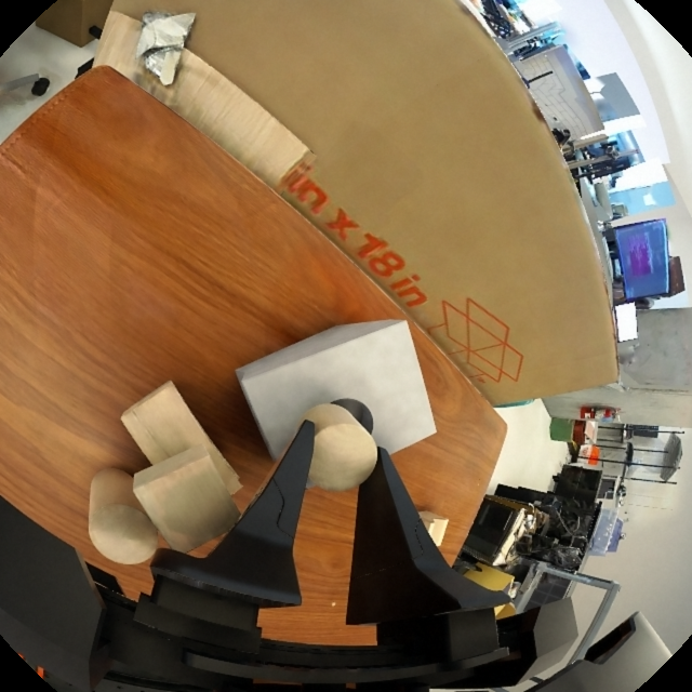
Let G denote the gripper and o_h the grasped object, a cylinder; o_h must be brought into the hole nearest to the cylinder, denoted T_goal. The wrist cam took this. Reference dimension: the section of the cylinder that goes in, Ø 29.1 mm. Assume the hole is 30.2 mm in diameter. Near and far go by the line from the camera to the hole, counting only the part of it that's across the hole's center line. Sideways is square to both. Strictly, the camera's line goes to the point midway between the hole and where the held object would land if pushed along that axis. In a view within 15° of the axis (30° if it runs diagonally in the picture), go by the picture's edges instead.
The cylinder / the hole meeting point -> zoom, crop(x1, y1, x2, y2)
crop(240, 300, 420, 480)
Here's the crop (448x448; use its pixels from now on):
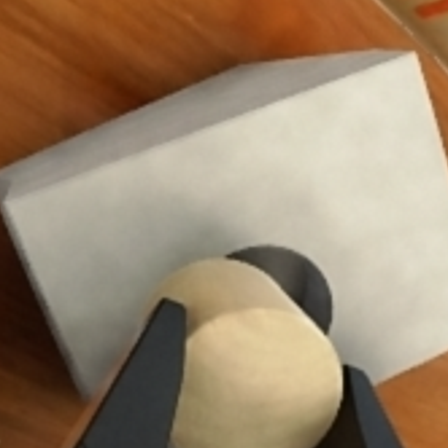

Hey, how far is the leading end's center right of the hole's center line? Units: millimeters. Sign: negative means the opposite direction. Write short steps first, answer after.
Leading end at (215, 331), hole at (261, 316)
Gap along the axis ≈ 8.1 mm
Pushed straight in, it lands at (208, 316)
Its miss has a component of 45.3 px left
Scale that way ≈ 5.0 px/mm
Offset = 45.3 / 5.0 = 9.1 mm
=> -9.1

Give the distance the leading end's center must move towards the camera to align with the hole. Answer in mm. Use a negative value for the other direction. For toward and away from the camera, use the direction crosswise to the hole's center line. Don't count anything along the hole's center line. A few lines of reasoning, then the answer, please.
Leading end at (215, 331), hole at (261, 316)
Gap along the axis ≈ 8.1 mm
Pushed straight in, it lands at (208, 316)
Its miss has a component of 26.3 px towards the camera
Scale that way ≈ 4.57 px/mm
Offset = 26.3 / 4.57 = 5.8 mm
=> -5.8
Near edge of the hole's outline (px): (225, 255)
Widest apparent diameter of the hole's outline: 149 px
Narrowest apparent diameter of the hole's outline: 134 px
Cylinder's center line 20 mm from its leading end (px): (240, 371)
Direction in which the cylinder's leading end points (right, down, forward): [-0.26, -0.07, 0.96]
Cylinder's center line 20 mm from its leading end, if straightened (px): (237, 374)
